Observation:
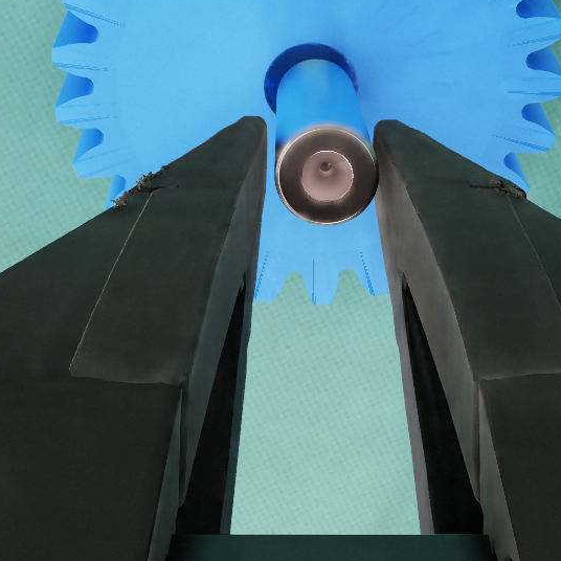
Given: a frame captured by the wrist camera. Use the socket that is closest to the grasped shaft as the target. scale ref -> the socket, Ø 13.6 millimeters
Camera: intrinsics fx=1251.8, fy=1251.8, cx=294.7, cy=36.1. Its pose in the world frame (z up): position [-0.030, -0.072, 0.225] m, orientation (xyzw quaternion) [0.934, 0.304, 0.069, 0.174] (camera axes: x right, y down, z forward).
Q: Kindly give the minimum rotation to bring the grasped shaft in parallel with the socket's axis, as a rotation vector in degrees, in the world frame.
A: [11, 9, 0]
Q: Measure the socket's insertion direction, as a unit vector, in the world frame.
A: [0.00, 0.00, -1.00]
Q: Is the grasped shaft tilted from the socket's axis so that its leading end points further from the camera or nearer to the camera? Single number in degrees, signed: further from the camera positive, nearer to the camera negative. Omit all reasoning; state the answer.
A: 14.0
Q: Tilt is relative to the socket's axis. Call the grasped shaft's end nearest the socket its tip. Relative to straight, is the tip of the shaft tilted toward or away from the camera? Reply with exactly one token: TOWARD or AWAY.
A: AWAY
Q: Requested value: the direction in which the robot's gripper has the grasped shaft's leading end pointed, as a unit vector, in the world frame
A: [0.15, -0.19, -0.97]
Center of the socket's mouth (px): [310, 86]
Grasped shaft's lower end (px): [315, 97]
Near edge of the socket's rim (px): [307, 46]
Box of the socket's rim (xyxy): [267, 46, 354, 125]
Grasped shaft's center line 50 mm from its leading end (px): [327, 176]
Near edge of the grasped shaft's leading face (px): [312, 58]
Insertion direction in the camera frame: [-0.02, -0.37, 0.93]
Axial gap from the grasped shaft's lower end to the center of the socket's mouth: 0.41 cm
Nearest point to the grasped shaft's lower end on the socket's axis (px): [311, 97]
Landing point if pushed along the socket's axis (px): [314, 86]
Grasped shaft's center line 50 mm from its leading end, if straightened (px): [332, 274]
